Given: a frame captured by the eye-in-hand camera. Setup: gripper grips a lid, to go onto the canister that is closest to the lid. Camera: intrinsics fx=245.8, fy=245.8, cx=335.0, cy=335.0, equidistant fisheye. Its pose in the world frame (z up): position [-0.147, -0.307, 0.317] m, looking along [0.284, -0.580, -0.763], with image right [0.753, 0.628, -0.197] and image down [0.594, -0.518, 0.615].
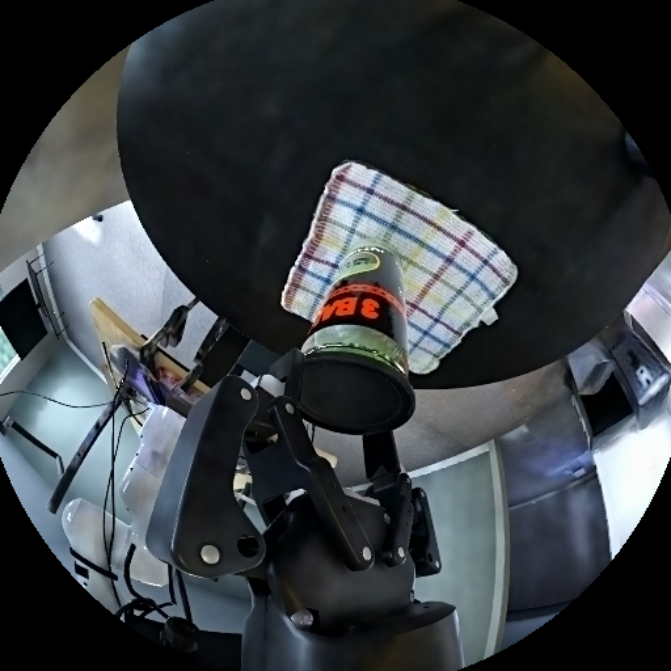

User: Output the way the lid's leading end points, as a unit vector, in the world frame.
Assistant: [-0.04, 0.05, -1.00]

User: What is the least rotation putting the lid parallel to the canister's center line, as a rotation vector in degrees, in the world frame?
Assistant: [-3, -2, 0]

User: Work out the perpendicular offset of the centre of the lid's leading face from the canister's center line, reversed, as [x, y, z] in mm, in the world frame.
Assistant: [0.3, 0.0, 0.0]

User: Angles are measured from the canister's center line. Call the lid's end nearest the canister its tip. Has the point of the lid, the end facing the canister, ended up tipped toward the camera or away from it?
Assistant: Toward the camera
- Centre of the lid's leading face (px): (346, 398)
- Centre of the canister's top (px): (348, 392)
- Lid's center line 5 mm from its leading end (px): (345, 405)
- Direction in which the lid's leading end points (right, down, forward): [0.20, -0.66, 0.72]
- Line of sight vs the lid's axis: 57.2°
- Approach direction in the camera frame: [0.20, -0.62, 0.76]
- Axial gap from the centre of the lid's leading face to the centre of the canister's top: 5 mm
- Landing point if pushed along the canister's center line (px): (347, 391)
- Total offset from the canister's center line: 0 mm
